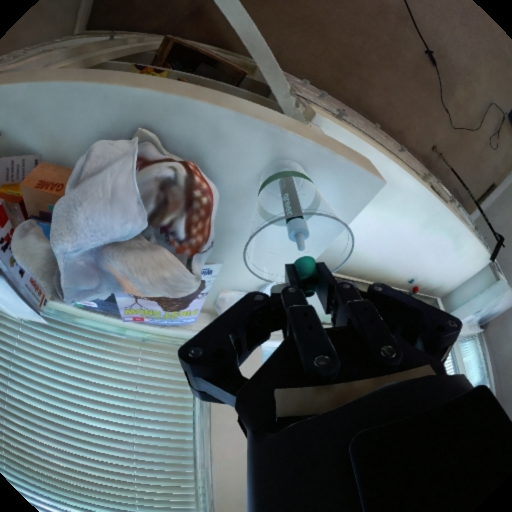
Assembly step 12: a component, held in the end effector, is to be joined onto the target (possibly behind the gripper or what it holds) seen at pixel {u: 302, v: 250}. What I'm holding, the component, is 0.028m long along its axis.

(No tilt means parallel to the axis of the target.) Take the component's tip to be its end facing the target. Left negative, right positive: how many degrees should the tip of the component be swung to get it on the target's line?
-2.7°
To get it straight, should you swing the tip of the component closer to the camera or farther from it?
closer
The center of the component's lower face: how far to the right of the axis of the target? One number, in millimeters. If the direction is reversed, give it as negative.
-0.4
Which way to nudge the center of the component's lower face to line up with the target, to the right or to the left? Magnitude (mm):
0.4 mm right
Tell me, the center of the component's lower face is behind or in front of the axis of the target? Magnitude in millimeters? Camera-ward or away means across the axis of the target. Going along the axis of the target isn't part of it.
0.5 mm in front
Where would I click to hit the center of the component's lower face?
(304, 263)
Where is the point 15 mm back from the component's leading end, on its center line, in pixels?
(306, 279)
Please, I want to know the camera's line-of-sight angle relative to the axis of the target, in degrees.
52.6
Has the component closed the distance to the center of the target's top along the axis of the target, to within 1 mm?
No
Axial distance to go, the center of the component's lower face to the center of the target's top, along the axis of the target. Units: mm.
13.0 mm
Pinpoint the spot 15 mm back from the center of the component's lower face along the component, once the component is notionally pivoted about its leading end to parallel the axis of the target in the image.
(307, 280)
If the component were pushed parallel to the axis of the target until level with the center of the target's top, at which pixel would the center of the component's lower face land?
(301, 249)
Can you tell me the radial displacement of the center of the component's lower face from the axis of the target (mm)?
0.6
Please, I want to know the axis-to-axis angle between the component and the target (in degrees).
6.1
